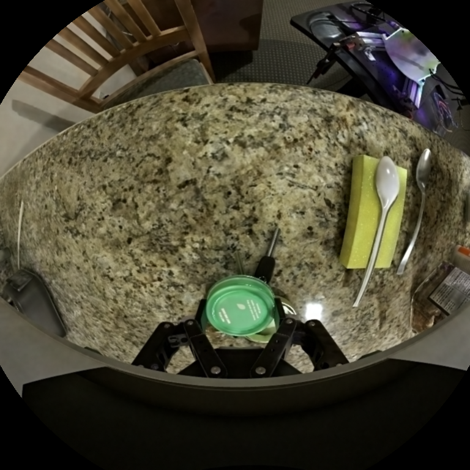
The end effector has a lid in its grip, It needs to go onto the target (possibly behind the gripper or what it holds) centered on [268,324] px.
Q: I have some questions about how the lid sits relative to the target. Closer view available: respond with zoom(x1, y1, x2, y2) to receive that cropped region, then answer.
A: zoom(110, 200, 310, 400)
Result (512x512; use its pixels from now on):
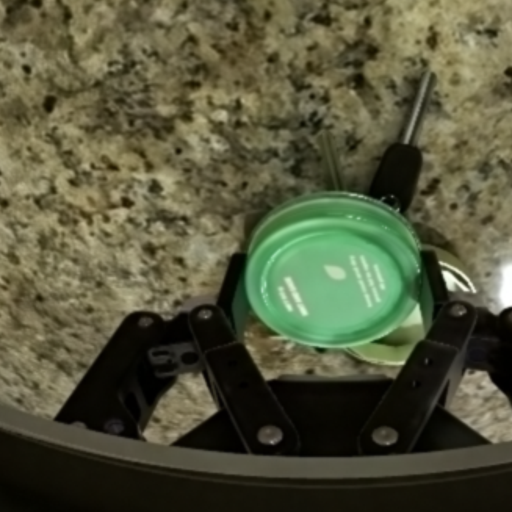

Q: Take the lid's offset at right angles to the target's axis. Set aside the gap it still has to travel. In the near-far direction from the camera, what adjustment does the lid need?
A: Move it farther from the camera.

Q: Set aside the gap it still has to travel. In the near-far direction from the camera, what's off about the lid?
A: It's too near the camera.

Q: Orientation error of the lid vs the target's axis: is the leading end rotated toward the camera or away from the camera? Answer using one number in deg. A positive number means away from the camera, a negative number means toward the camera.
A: -1
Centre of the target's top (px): [404, 319]
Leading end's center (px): [333, 267]
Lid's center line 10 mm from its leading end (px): [333, 282]
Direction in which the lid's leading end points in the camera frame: [0.03, -0.29, 0.96]
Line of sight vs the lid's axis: 38 degrees
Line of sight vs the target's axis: 44 degrees
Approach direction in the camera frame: [0.04, -0.27, 0.96]
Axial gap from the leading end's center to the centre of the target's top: 1 mm
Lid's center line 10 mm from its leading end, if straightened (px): [333, 282]
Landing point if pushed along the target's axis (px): [333, 265]
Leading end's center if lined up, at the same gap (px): [404, 321]
